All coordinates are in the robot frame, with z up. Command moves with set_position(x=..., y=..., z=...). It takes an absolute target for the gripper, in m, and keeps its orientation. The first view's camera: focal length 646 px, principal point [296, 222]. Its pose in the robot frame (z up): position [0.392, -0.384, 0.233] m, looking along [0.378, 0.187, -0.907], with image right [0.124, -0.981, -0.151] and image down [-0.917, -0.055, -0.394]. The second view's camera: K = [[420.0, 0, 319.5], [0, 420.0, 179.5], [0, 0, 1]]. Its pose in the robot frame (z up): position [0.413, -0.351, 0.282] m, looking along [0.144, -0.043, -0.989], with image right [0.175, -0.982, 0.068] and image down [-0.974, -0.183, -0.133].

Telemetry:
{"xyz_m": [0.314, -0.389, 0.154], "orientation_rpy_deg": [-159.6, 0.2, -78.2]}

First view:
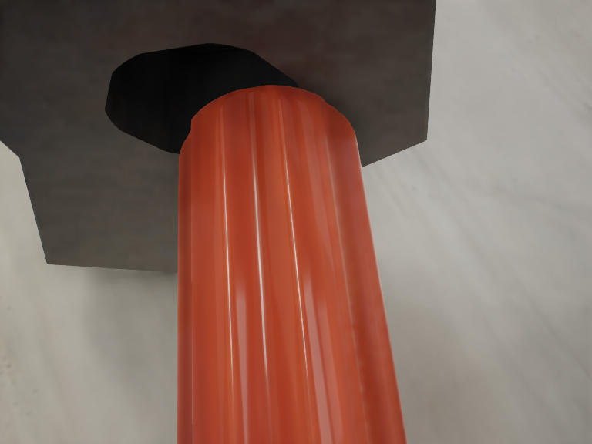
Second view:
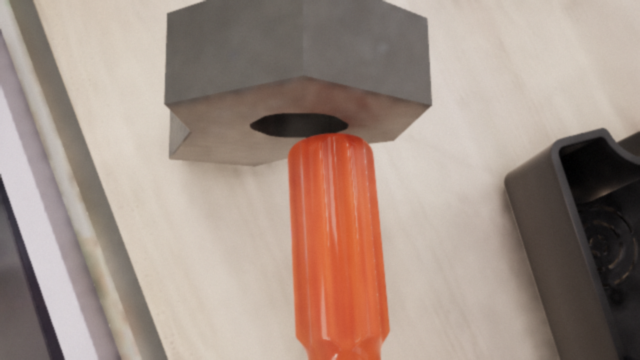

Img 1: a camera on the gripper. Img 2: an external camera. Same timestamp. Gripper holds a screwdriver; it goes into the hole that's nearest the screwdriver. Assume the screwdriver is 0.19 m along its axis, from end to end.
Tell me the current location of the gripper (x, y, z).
[0.314, -0.389, 0.154]

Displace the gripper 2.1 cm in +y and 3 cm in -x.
set_position(x=0.284, y=-0.368, z=0.154)

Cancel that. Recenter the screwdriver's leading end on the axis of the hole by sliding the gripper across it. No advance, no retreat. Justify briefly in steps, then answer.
Now at [0.314, -0.389, 0.154]
Move by [-0.002, 0.010, 0.002]
x: 0.314 - 0.002 = 0.312
y: -0.389 + 0.010 = -0.379
z: 0.154 + 0.002 = 0.156
Answer: set_position(x=0.312, y=-0.379, z=0.156)
